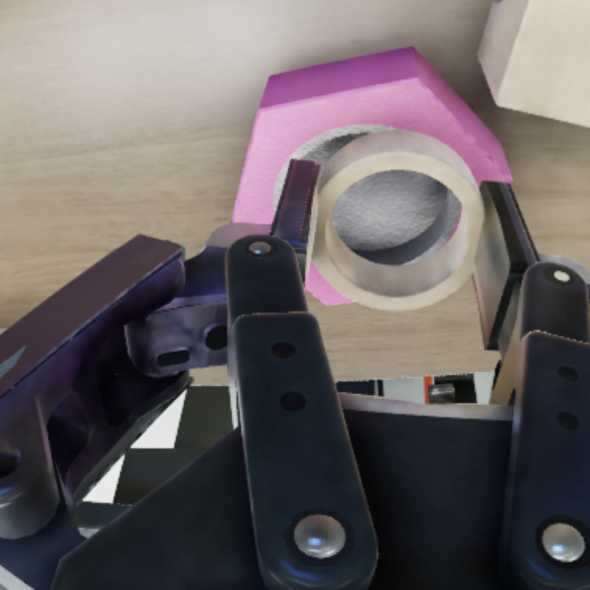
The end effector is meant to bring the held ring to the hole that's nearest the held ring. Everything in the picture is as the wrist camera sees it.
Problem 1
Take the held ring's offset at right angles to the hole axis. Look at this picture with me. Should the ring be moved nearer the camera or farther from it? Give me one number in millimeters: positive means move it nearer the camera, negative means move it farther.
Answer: -3.3 mm

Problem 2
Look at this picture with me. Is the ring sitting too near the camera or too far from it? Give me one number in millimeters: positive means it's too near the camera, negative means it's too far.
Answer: +3.3 mm

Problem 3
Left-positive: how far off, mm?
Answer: -7.2 mm

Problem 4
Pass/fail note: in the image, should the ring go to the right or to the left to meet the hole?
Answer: To the left

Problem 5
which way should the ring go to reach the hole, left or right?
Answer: left

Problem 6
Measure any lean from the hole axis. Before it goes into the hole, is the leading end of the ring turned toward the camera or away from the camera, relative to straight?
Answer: away

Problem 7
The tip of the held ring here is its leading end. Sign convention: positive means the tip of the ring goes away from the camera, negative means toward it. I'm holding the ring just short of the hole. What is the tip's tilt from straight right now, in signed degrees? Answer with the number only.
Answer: 10
